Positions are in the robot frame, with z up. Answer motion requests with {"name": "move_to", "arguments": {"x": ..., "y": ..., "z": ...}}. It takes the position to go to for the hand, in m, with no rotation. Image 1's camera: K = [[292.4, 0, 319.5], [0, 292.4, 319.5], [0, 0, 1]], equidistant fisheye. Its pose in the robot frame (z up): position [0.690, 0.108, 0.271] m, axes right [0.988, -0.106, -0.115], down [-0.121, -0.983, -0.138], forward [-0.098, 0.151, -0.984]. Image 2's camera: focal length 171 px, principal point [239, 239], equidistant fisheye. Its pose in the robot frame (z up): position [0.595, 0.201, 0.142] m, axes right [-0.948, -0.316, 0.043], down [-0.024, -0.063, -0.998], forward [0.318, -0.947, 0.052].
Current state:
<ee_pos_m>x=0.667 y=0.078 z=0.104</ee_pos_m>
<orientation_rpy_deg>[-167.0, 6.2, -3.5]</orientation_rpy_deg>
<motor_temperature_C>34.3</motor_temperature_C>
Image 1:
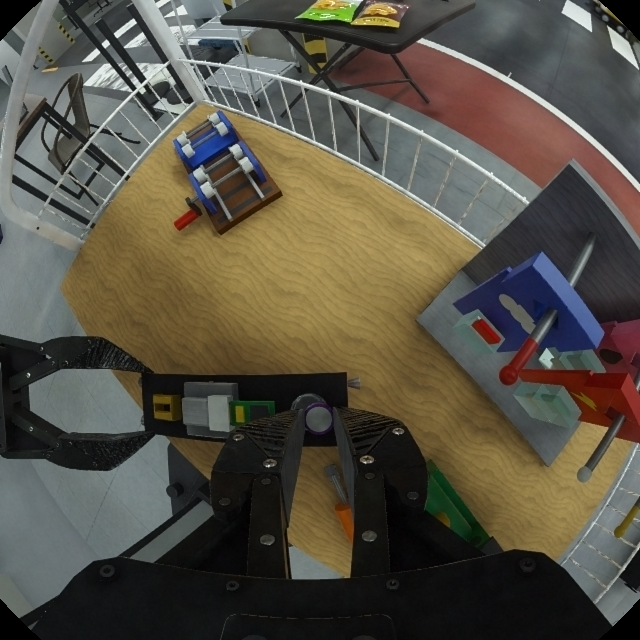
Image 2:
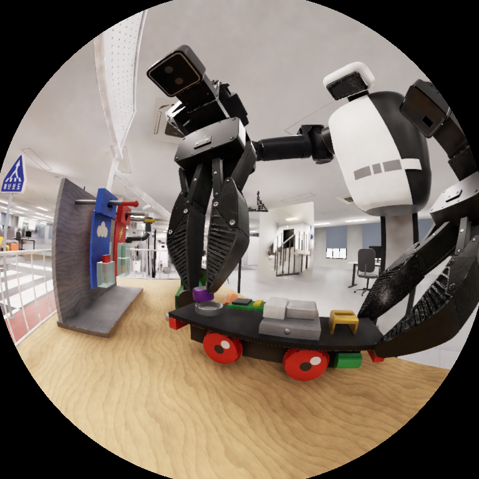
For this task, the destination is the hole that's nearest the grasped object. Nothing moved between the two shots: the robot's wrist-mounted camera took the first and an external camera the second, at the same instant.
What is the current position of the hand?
x=0.667 y=0.078 z=0.104
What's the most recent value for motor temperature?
34.3 C
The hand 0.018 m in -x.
{"name": "move_to", "arguments": {"x": 0.649, "y": 0.078, "z": 0.104}}
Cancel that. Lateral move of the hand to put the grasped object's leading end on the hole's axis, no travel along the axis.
{"name": "move_to", "arguments": {"x": 0.660, "y": 0.081, "z": 0.104}}
